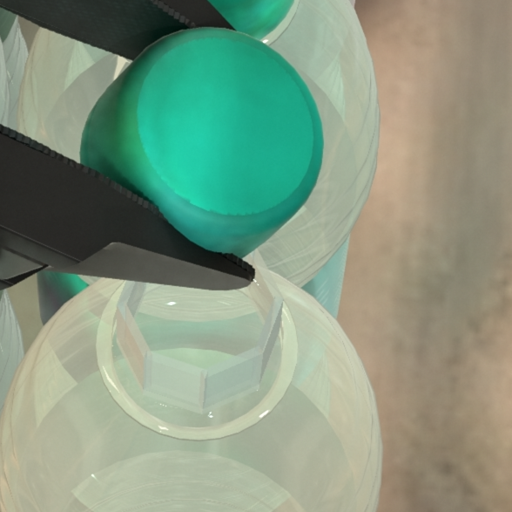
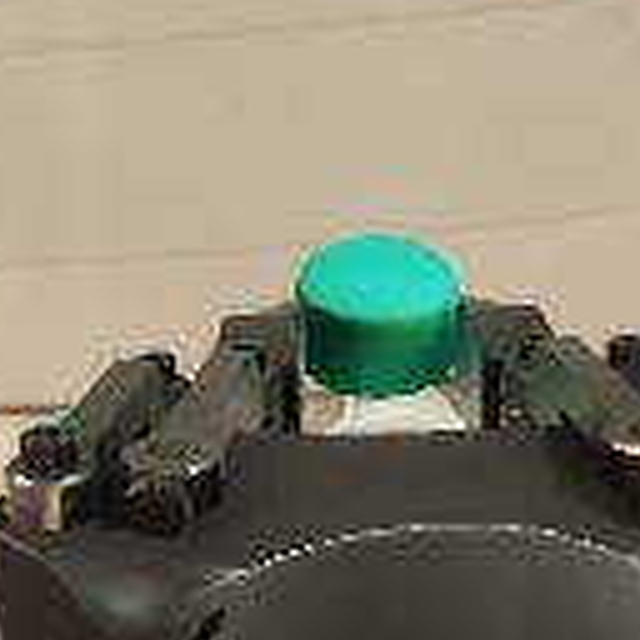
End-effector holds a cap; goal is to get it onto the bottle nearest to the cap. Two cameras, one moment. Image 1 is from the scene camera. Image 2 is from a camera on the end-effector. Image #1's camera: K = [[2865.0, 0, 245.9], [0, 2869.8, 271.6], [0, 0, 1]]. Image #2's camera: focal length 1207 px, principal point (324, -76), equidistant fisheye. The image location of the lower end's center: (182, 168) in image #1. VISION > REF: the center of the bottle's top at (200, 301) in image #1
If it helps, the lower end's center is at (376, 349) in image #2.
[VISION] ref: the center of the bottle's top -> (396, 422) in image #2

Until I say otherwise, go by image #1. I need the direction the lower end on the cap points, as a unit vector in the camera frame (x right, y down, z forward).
[-0.36, 0.30, 0.89]

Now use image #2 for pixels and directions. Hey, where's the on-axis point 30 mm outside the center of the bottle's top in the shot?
(393, 350)

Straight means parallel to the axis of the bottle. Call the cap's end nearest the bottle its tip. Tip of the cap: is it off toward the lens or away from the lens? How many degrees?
Toward the lens, 19°

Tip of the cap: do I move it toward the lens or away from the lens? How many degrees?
Away from the lens, 19°

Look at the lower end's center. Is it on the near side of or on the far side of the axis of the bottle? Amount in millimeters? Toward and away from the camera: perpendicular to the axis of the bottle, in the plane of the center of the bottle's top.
Near side, 4.1 mm

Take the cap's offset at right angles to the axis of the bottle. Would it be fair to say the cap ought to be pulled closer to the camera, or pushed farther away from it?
pushed

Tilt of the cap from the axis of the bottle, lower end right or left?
Left

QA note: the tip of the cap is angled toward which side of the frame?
Left

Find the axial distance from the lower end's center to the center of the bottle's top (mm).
37.0 mm

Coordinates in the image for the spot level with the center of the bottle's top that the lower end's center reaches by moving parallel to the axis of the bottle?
(383, 439)

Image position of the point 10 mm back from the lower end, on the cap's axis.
(377, 308)

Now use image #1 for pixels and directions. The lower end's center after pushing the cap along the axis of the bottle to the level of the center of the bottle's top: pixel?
(176, 278)

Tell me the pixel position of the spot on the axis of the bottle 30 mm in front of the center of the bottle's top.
(206, 214)

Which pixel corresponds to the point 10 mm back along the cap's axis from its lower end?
(206, 144)

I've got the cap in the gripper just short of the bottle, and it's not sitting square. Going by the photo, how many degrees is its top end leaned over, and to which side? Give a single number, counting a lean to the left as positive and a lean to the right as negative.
-19°

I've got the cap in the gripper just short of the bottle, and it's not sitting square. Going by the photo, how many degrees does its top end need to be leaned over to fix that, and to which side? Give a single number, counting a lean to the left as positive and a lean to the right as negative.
19°
